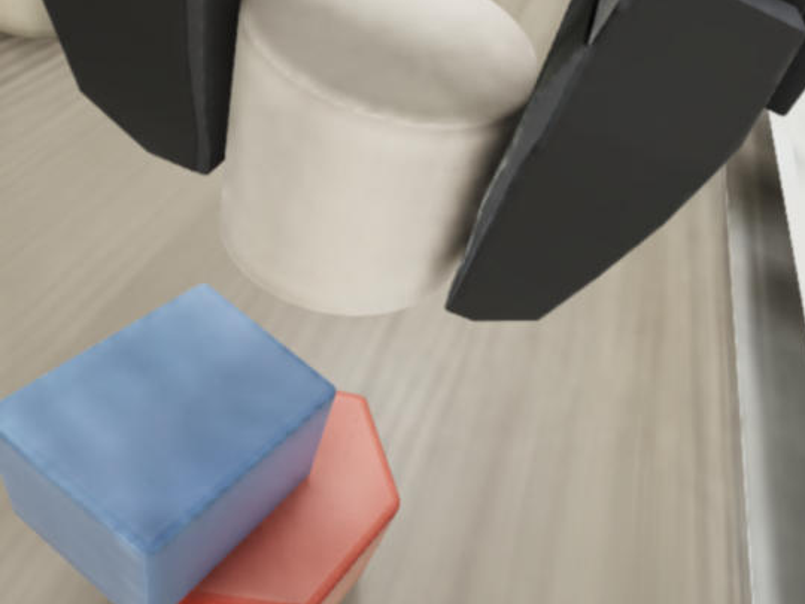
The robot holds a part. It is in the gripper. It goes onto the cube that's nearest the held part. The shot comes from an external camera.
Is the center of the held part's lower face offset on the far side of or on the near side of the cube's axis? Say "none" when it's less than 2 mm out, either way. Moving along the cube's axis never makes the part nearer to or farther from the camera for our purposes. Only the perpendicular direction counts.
Far side
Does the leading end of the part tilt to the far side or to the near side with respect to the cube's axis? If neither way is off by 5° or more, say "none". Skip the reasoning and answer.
none
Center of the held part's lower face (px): (351,220)
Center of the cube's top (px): (178,397)
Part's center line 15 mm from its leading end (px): (374,133)
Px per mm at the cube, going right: 8.5
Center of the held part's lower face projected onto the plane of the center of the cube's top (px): (318,344)
